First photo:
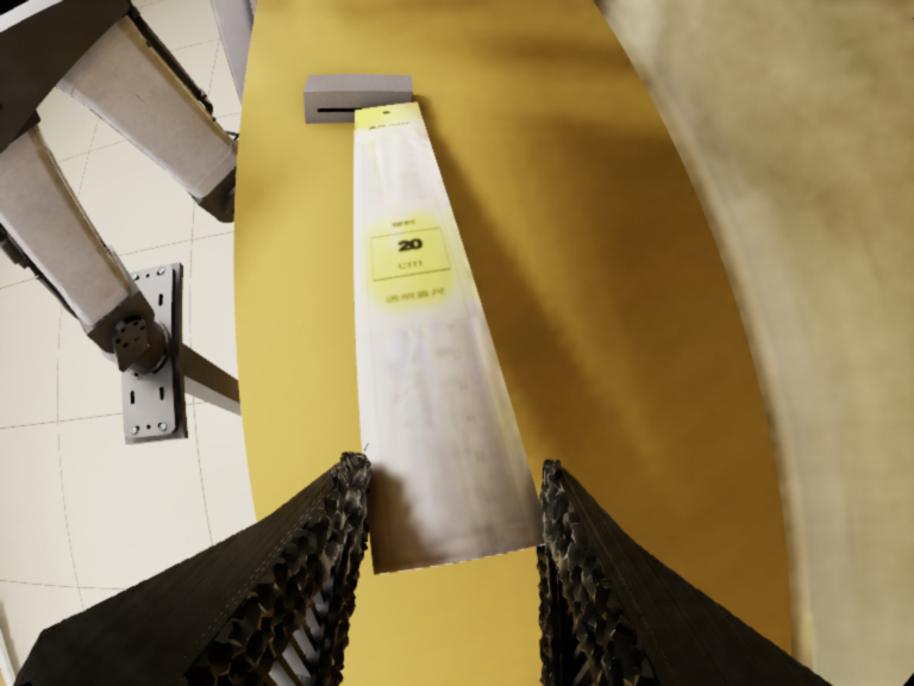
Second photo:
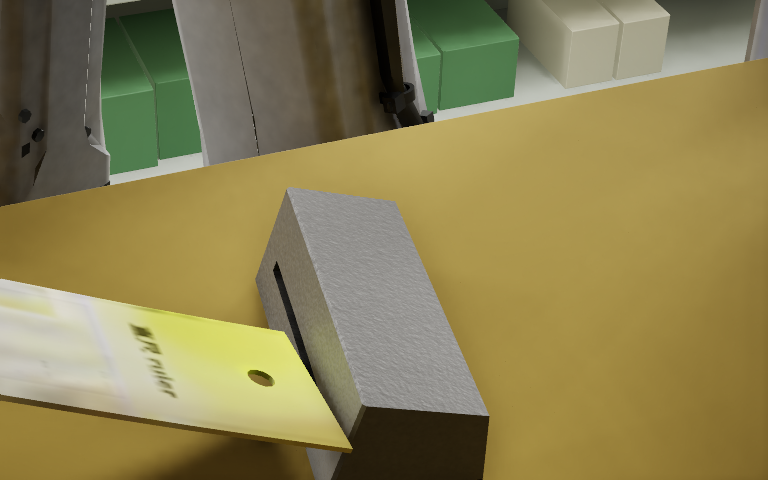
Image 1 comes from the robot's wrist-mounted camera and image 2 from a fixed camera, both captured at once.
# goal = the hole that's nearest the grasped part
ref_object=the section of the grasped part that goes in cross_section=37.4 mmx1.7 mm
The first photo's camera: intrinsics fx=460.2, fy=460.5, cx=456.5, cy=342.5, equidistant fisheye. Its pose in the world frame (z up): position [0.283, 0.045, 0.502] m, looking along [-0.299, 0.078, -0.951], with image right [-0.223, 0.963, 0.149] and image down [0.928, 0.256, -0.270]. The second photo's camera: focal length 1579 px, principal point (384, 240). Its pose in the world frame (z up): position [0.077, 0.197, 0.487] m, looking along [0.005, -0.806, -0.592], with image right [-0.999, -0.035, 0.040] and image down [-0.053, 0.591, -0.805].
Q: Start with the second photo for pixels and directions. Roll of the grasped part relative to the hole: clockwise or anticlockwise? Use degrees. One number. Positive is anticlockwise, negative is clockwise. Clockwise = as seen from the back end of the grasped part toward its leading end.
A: 9
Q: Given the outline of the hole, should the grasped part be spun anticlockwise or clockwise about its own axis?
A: Clockwise
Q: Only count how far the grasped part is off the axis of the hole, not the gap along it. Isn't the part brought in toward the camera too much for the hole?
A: Yes
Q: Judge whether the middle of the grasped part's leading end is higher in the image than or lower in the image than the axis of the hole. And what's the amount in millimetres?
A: Lower, 11.1 mm
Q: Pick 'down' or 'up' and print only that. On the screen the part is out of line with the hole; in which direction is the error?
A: down
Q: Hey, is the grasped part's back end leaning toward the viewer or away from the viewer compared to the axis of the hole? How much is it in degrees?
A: Toward, 8°
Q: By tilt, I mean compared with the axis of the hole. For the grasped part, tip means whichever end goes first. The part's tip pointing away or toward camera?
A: away
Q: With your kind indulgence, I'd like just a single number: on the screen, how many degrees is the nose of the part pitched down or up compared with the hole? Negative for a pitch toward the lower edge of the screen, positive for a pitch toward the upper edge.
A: -5°
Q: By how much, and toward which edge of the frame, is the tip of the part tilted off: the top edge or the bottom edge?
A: 5° toward the bottom edge
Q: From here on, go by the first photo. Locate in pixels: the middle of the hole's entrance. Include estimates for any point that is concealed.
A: (348, 109)
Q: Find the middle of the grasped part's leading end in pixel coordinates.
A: (386, 106)
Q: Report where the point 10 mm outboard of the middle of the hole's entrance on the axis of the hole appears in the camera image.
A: (347, 117)
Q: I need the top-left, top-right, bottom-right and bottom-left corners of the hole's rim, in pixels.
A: (317, 108), (380, 108), (380, 112), (317, 112)
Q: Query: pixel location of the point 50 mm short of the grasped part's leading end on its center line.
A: (390, 138)
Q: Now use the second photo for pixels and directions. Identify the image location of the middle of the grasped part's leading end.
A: (315, 389)
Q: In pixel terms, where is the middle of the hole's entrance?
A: (294, 326)
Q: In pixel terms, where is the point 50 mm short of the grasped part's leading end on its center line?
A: (49, 338)
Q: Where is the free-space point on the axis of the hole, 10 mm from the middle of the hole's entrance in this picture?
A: (244, 321)
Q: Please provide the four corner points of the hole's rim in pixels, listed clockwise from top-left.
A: (276, 259), (318, 388), (313, 400), (272, 270)
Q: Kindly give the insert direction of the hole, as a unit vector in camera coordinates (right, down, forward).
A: [0.92, 0.11, 0.38]
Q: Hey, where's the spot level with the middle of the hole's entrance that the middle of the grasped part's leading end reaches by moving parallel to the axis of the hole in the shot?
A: (326, 390)
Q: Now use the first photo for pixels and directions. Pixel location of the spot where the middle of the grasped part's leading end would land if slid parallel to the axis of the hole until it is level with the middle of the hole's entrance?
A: (386, 104)
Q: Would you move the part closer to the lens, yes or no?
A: No
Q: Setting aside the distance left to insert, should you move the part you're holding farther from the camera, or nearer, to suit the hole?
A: Farther
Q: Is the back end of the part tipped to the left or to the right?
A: right
